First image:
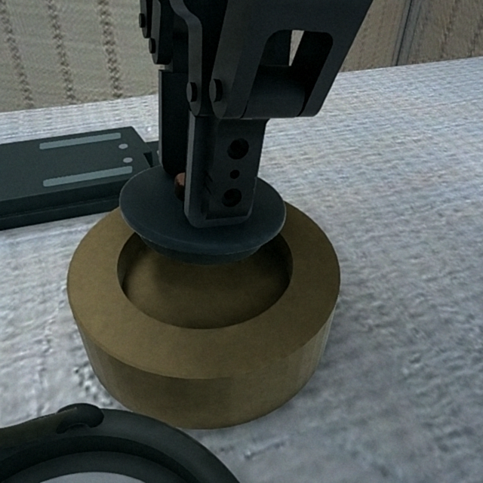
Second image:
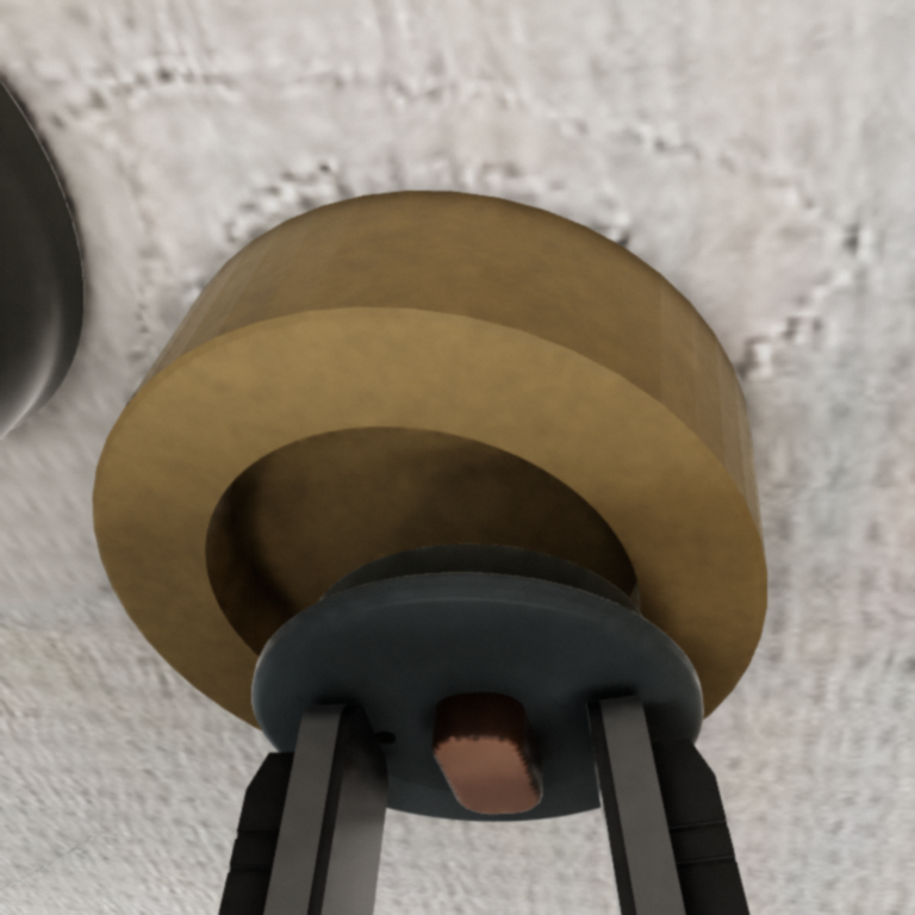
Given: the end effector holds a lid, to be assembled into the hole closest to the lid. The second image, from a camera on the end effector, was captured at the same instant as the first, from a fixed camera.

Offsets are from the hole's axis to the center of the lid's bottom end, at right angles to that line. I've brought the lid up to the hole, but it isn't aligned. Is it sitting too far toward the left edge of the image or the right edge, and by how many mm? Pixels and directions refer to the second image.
The right edge, 10.1 mm
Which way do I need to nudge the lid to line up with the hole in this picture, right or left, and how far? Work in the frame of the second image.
Left, 10.1 mm
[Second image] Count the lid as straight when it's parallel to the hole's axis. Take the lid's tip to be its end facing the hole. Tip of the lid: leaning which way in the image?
Left
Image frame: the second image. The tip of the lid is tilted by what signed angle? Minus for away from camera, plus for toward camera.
+6°
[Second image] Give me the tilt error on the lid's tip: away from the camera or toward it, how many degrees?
Toward the camera, 6°
